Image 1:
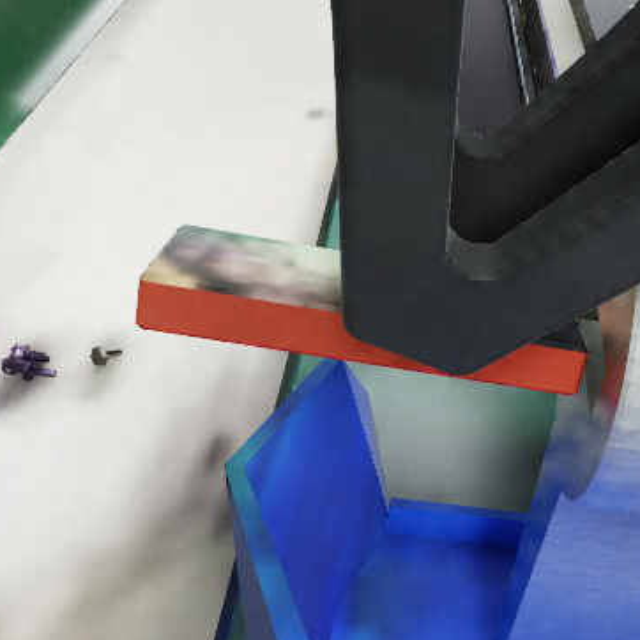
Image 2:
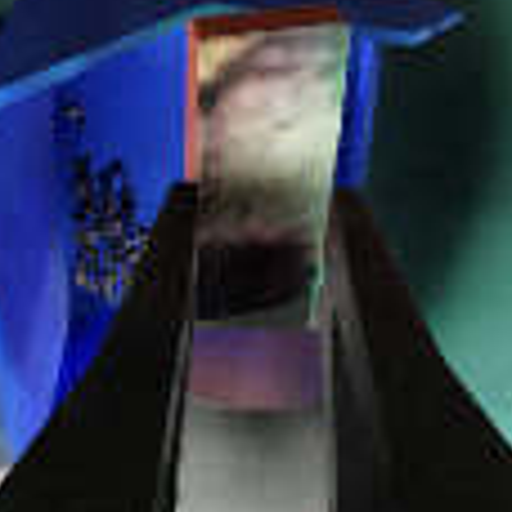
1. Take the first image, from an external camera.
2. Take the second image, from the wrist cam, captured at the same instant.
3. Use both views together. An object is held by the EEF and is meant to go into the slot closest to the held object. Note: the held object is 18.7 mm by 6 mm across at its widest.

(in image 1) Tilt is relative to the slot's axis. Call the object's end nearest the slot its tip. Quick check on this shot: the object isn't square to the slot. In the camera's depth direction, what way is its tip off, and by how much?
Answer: Away from the camera, 1.6°
